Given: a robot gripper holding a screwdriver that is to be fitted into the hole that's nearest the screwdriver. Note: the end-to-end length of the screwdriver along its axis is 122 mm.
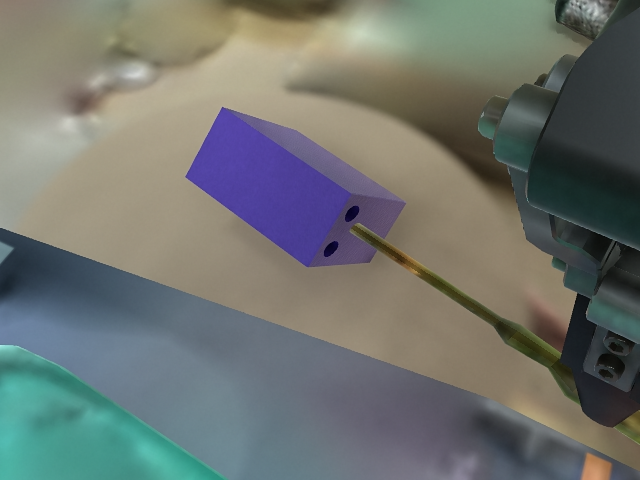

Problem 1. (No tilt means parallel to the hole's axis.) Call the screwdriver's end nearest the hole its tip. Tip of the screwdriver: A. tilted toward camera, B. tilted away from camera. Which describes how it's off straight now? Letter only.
A
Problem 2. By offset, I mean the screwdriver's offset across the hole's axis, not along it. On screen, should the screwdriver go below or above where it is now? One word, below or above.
above
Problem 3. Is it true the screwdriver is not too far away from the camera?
Yes
